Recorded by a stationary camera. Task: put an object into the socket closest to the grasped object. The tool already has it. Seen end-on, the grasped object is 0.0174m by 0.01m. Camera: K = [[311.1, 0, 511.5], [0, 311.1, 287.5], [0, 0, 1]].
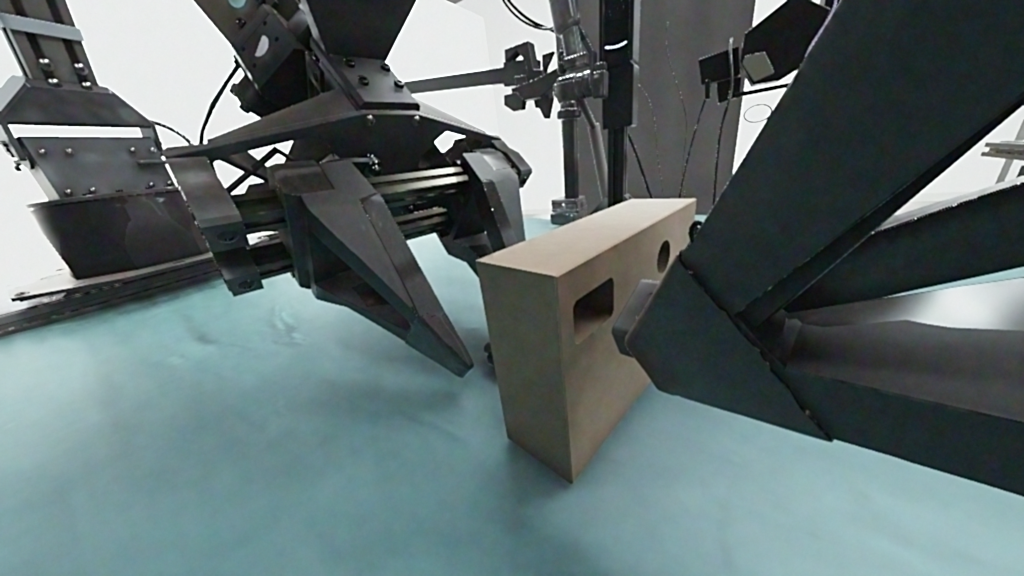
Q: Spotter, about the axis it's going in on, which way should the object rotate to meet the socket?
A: Clockwise
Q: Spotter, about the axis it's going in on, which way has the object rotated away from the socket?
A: Counterclockwise
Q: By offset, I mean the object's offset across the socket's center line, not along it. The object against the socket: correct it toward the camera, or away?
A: toward the camera
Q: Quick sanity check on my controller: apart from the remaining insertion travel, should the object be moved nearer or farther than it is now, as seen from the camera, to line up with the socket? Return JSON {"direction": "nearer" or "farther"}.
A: {"direction": "nearer"}
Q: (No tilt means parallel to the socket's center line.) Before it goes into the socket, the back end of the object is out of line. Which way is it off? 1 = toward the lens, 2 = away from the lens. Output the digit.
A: 1
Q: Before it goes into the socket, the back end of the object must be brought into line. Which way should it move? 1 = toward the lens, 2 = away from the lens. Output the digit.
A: 2
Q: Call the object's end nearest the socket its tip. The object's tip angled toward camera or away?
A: away
